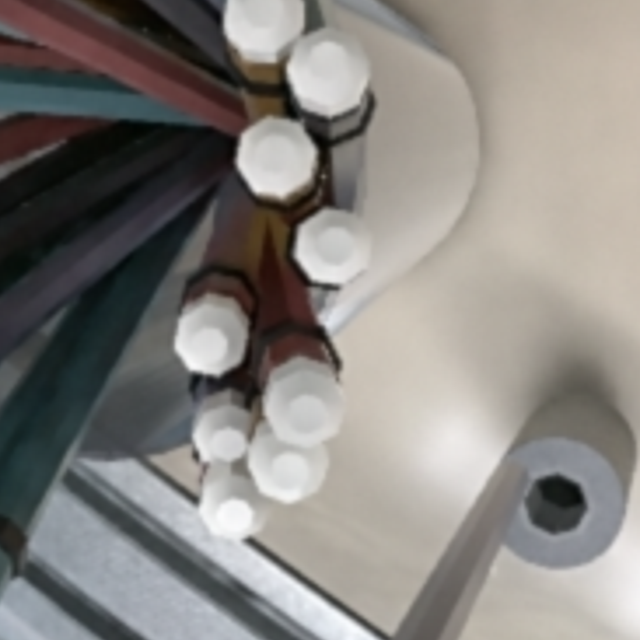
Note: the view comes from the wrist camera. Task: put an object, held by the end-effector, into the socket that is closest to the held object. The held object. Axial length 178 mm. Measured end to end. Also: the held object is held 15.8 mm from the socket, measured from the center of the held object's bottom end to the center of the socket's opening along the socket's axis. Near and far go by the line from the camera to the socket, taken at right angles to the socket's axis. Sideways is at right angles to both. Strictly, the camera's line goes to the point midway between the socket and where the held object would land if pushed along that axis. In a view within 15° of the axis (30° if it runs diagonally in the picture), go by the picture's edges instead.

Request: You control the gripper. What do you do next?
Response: Tilt the object's rear end 4° away from the camera, pivoting on its leading end. Move the object 9.5 mm right and 5.9 mm away from the camera. Then guide it straight in.
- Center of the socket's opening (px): [555, 504]
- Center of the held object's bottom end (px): [511, 478]
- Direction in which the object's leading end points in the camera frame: [0.11, -0.15, 0.98]
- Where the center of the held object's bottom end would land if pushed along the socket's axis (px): [523, 456]
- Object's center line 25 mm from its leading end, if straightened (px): [487, 519]
